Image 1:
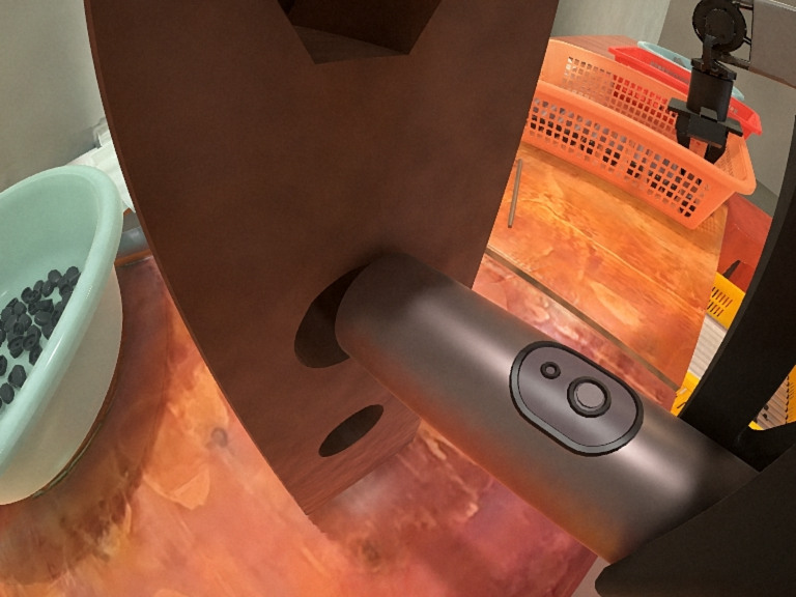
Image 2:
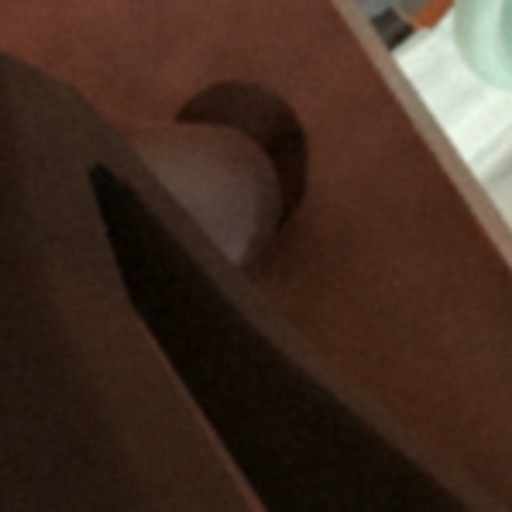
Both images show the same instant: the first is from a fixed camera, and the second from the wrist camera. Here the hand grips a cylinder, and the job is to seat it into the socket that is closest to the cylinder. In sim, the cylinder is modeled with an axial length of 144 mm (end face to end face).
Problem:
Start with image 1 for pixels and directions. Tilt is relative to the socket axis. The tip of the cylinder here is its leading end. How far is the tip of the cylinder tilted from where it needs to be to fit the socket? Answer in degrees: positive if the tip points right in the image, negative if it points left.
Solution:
-7°

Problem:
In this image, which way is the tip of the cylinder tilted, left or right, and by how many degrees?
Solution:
Left, 7 degrees

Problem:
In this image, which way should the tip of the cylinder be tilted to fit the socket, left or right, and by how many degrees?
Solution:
Right, 7 degrees

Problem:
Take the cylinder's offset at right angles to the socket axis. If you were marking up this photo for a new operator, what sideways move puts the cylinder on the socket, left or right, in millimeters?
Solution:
Left, 5.9 mm

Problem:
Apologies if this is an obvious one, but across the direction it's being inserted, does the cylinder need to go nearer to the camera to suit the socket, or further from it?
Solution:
further

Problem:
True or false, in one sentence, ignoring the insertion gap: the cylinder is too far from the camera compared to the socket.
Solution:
False, it is not too far from the camera.

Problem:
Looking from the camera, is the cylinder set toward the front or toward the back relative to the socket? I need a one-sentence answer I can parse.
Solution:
It is set toward the front.

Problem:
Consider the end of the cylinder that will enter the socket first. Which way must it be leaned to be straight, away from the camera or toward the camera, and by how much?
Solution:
Toward the camera, 9°
